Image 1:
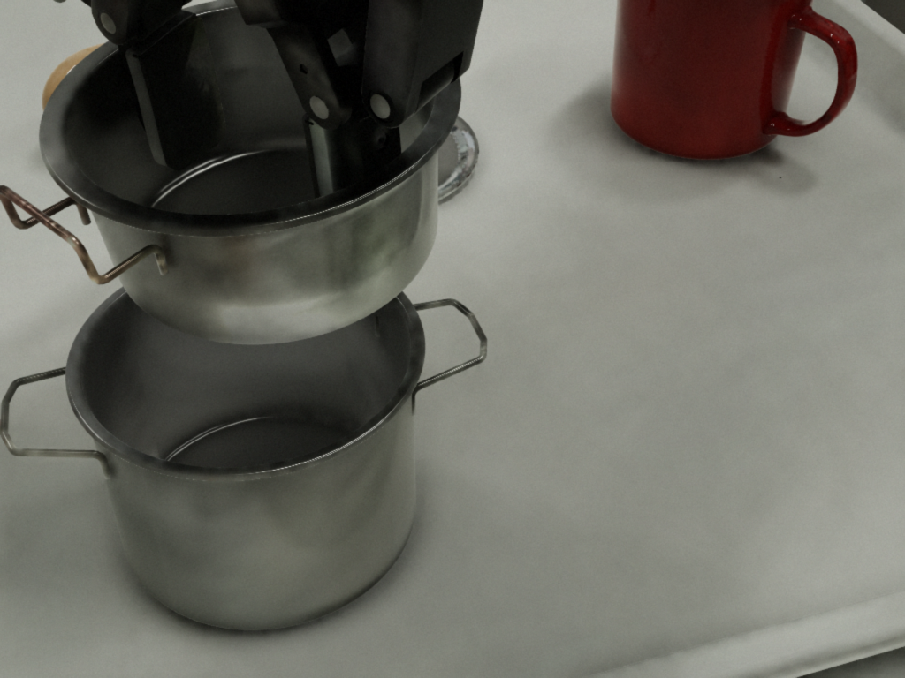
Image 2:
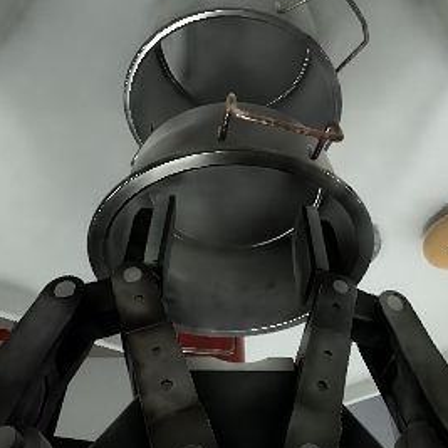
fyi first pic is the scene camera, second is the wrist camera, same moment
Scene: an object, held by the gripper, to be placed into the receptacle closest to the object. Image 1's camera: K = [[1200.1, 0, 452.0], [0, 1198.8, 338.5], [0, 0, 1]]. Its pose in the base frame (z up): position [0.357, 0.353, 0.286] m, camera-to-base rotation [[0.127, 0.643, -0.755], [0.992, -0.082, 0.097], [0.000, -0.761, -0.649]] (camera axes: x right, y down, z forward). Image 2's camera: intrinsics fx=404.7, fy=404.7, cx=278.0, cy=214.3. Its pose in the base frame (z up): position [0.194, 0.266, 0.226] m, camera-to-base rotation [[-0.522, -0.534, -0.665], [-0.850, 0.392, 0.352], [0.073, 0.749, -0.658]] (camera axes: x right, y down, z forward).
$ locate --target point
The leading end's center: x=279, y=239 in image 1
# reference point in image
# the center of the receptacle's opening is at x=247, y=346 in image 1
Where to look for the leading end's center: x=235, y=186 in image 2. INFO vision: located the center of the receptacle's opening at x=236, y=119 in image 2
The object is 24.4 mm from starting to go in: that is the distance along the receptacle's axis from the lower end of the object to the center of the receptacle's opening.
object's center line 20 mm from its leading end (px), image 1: x=267, y=179
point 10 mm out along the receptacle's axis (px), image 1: x=243, y=318
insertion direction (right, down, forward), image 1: [0.00, 0.76, 0.65]
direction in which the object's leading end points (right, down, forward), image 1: [0.05, 0.71, 0.70]
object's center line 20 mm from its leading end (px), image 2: x=235, y=217
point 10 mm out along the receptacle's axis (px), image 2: x=236, y=133
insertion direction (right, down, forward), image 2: [-0.07, -0.75, 0.66]
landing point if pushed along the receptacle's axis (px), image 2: x=235, y=151
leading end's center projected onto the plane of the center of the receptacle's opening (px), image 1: x=287, y=309
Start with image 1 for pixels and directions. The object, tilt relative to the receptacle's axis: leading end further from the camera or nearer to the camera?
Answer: further
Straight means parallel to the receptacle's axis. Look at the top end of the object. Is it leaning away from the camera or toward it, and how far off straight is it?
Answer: Toward the camera, 4 degrees
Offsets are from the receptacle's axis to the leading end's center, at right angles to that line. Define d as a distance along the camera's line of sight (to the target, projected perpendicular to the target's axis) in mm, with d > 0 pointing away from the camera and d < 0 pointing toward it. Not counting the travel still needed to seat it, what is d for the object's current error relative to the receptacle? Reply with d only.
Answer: 14
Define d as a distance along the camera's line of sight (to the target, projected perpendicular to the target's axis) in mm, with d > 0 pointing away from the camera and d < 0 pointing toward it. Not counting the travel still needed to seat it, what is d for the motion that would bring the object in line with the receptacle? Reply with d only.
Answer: -14
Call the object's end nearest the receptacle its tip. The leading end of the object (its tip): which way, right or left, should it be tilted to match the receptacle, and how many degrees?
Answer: Left, 4°
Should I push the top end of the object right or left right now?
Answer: Right
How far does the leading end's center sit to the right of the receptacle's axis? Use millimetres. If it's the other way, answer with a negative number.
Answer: 12
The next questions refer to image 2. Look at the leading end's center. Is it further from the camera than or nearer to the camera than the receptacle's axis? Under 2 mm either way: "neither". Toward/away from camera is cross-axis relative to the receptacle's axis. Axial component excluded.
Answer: further
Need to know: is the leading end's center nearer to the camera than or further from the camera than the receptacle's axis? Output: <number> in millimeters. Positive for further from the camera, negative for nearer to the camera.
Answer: 18
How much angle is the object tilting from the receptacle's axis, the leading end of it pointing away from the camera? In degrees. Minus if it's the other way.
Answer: 5
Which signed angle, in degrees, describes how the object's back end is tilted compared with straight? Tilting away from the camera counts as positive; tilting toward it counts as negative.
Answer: -5°
